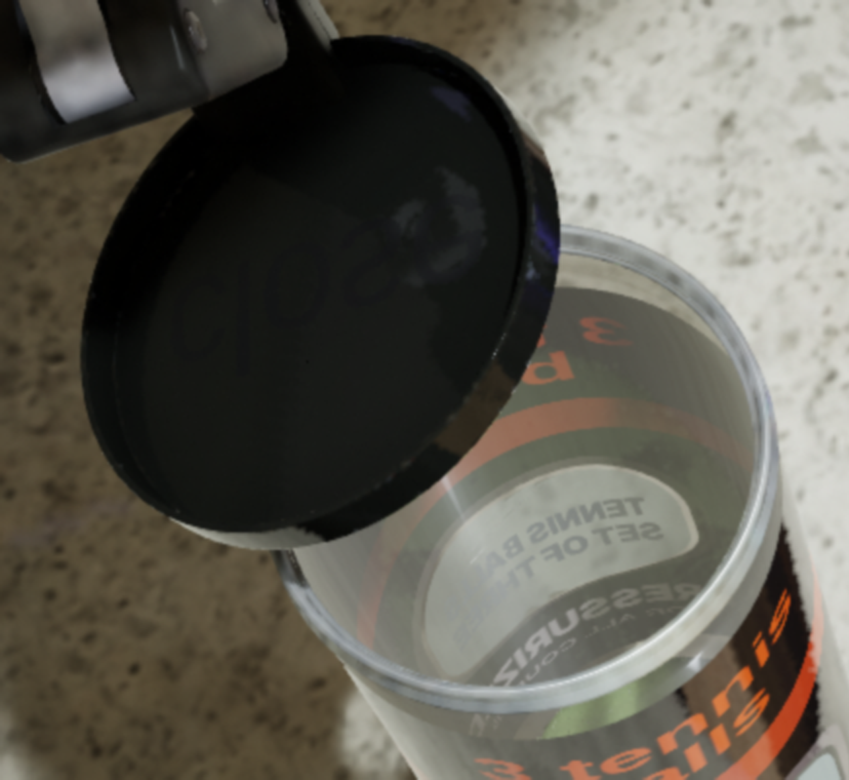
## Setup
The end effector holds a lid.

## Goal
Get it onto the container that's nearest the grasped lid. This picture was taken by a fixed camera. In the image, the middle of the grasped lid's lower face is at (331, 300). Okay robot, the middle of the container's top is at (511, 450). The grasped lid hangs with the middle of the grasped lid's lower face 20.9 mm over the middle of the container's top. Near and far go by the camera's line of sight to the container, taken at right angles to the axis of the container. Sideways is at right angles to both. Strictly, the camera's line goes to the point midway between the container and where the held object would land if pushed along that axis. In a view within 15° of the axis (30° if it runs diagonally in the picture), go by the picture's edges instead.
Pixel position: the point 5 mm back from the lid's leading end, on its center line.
(311, 286)
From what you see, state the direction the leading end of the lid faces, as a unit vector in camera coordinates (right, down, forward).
[0.49, 0.38, 0.78]
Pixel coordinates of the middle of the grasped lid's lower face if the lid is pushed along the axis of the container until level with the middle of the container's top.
(364, 362)
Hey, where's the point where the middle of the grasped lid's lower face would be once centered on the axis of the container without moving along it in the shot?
(482, 391)
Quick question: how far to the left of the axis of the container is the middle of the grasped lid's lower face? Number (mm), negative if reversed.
13.4
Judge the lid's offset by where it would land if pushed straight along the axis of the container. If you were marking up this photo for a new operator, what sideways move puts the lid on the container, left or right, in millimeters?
Right, 13.4 mm
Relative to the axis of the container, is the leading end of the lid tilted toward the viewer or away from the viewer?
Toward
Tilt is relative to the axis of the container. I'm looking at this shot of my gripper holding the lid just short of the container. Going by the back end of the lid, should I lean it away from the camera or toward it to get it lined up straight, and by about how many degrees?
Toward the camera, 10°
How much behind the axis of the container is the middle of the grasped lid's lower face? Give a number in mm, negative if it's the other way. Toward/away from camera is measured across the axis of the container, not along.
24.0
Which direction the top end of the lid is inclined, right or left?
It is inclined to the left.
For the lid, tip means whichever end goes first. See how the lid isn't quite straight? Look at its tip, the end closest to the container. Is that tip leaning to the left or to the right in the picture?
Right
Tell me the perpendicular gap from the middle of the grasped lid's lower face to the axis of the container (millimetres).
27.5 mm
